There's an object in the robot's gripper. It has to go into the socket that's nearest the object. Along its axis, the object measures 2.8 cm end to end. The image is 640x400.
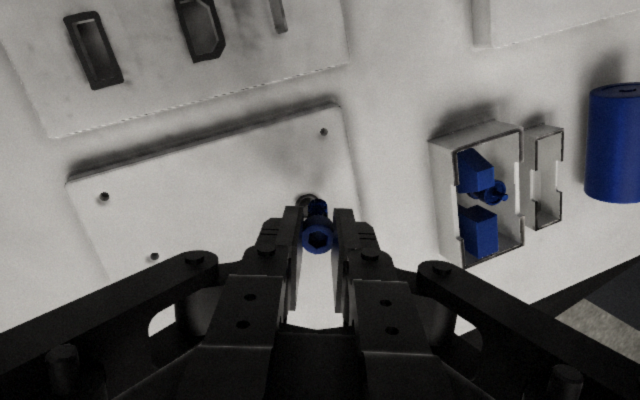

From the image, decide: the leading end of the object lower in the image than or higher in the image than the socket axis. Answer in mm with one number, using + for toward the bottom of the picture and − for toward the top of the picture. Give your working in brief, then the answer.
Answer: Leading end at (317, 206), socket at (307, 206)
Gap along the axis ≈ 9.6 mm
Pushed straight in, it lands at (310, 199)
Its miss has a component of 6.2 px toward the top of the picture
Scale that way ≈ 2.11 px/mm
Offset = 6.2 / 2.11 = 2.9 mm
=> -2.9

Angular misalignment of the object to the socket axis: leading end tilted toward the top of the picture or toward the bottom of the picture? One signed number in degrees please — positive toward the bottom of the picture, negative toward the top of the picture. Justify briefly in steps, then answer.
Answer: Leading end at (317, 206)
20 mm back along its center line: (317, 229)
If it were straight, that would be at (334, 224)
The difference has a component of 4.0 px toward the bottom of the picture
At about 2.41 px/mm, that's 4.0 / 2.41 = 1.7 mm
Its tail end leans asin(1.7 / 20) = 5° that way, so its leading end points toward the top of the picture
=> -5

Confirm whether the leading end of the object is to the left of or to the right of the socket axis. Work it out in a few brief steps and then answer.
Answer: Leading end at (317, 206), socket at (307, 206)
Gap along the axis ≈ 9.6 mm
Pushed straight in, it lands at (310, 199)
Its miss has a component of 3.3 px right
Scale that way ≈ 2.16 px/mm
Offset = 3.3 / 2.16 = 1.5 mm
=> Right

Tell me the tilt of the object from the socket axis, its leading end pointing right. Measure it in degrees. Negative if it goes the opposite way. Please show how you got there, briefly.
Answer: Leading end at (317, 206)
20 mm back along its center line: (317, 229)
If it were straight, that would be at (334, 224)
The difference has a component of 15.7 px left
At about 2.49 px/mm, that's 15.7 / 2.49 = 6.3 mm
Its tail end leans asin(6.3 / 20) = 18° that way, so its leading end points right
=> 18
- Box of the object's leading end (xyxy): [308, 197, 327, 215]
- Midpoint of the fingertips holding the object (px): (317, 238)
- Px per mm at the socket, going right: 2.2
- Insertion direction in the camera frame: [-0.32, -0.32, 0.89]
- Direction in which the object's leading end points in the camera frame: [-0.01, -0.41, 0.91]
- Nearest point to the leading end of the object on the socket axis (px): (314, 213)
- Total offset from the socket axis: 3.3 mm
